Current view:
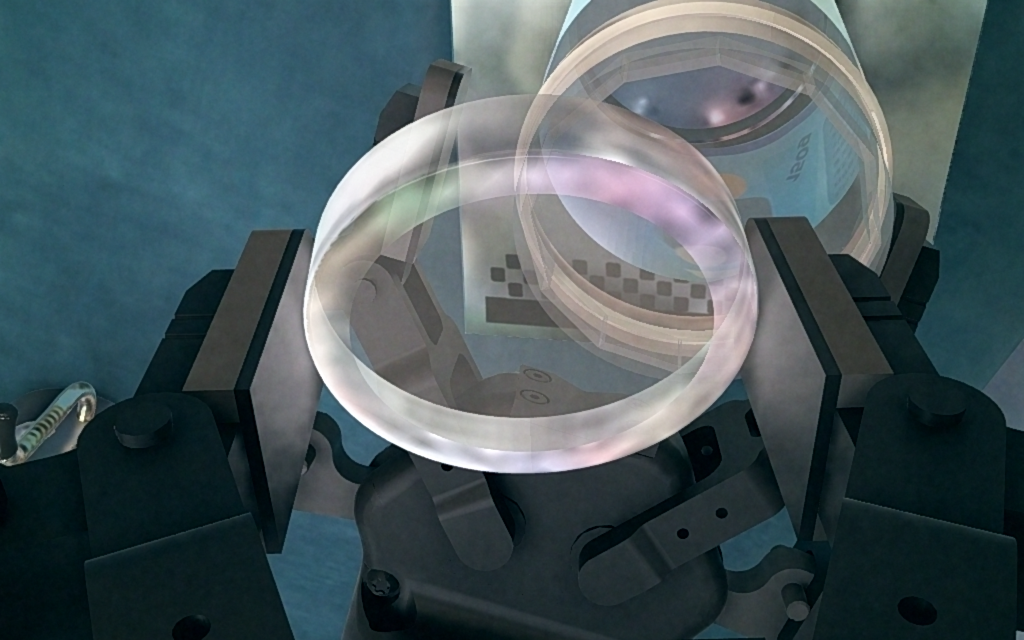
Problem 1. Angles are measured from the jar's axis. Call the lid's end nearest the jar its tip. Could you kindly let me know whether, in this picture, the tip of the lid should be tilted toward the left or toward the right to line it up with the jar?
The tip should be tilted toward the right.
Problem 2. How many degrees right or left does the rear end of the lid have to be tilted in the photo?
10° left.
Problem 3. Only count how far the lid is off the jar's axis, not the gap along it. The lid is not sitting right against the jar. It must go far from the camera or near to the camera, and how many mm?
Near to the camera, by 3 mm.
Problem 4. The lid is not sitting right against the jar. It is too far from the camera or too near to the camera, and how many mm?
Too far from the camera, by 3 mm.
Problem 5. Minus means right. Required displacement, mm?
-21 mm
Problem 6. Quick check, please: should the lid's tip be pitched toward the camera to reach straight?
No
